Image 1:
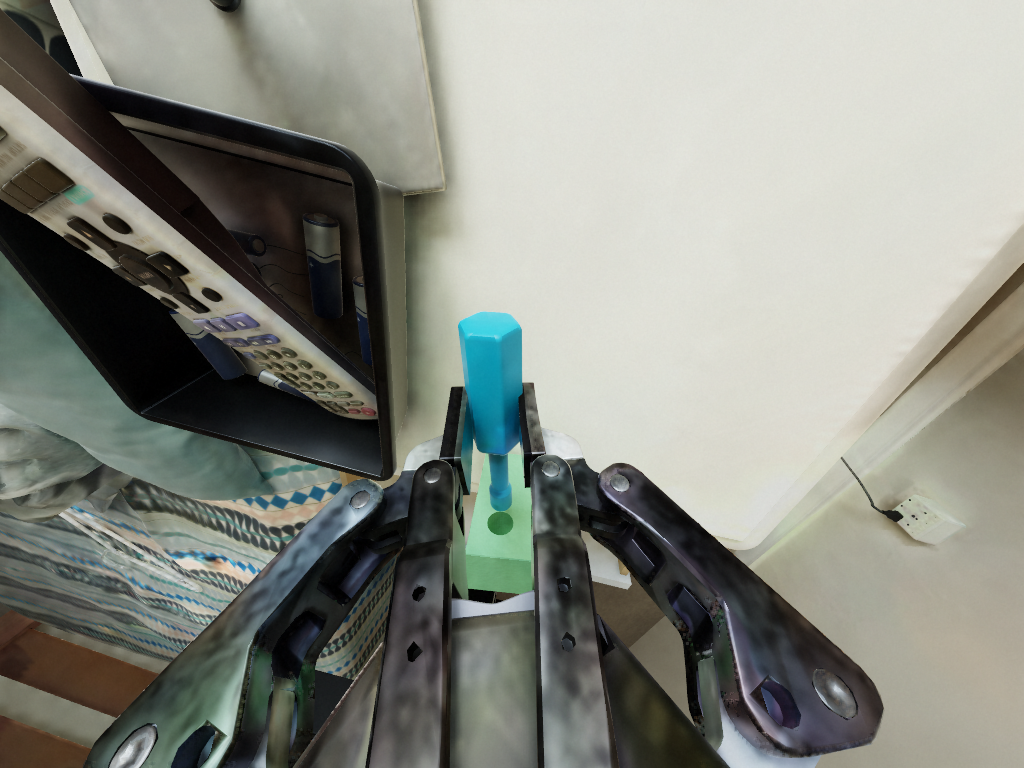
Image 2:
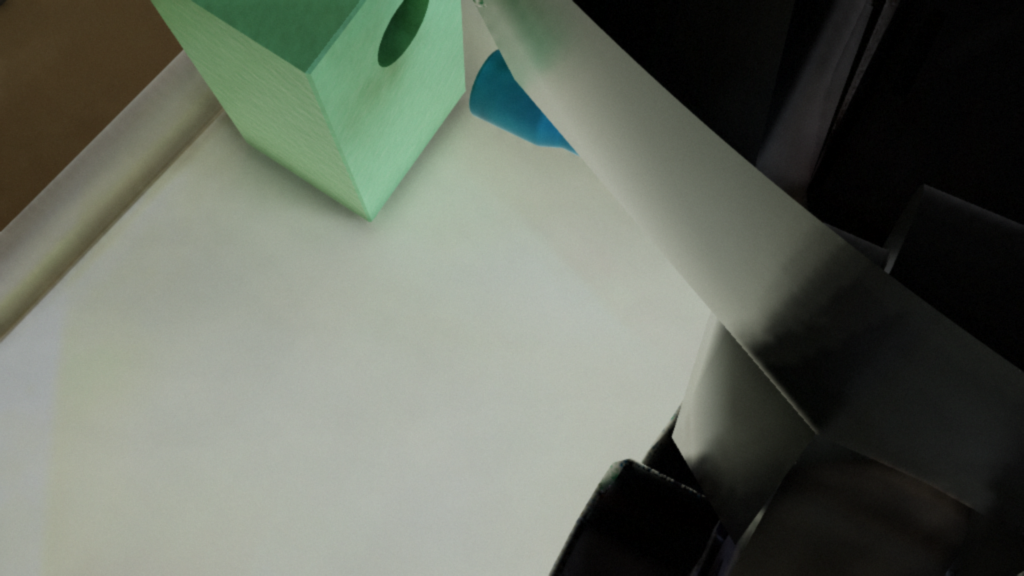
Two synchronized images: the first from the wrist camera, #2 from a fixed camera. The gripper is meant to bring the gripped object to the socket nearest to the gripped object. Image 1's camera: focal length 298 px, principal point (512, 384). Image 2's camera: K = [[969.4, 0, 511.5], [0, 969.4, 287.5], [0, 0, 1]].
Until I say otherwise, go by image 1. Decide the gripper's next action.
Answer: Swing the gripped object's rear end 4° to the right and 7° further from the camera, pivoting on its leading end. Move the gripped object 1.6 mm nearer to the camera. Then guide it straight in.
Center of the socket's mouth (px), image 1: (500, 522)
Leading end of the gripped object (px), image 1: (501, 501)
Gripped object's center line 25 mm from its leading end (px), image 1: (499, 473)
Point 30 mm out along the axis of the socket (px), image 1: (502, 486)
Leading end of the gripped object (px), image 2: (486, 81)
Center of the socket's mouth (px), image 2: (403, 27)
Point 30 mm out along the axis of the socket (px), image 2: (554, 121)
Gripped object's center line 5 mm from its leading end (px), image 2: (512, 93)
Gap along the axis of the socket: 16.4 mm
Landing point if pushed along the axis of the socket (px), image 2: (405, 30)
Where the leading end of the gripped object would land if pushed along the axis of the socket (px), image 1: (500, 520)
